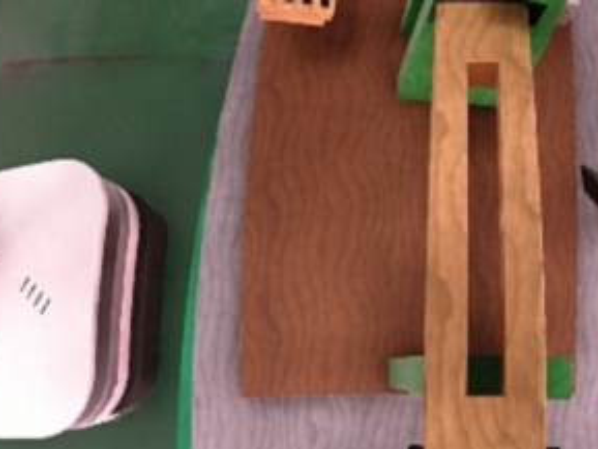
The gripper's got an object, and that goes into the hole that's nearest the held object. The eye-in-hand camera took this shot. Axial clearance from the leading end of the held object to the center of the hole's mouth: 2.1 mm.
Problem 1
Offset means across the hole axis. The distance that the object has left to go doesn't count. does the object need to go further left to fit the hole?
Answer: no
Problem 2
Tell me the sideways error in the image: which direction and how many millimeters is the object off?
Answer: Left, 6 mm
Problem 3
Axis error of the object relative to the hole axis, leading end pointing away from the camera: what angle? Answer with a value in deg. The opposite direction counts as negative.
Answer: 13
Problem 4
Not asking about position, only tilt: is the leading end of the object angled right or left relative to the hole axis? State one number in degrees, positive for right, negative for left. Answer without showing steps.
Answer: -1
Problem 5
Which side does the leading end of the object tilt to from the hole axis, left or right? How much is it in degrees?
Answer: 1° left
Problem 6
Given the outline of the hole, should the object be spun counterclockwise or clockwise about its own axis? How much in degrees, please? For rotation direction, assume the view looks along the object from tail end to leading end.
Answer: 12° clockwise
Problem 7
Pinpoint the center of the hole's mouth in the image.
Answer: [497, 9]
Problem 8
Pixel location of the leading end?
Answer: [481, 15]
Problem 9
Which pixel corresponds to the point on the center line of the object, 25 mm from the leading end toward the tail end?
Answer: [481, 54]
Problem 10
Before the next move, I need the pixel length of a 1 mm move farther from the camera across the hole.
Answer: 1.4
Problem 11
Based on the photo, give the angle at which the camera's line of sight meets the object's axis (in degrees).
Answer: 40
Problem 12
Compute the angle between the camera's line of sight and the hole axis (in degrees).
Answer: 52
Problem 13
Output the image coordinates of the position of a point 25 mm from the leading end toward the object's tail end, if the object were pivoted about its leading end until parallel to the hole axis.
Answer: [480, 63]
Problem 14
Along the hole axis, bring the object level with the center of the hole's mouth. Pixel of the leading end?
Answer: [481, 11]
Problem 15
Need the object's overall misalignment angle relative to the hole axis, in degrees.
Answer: 13
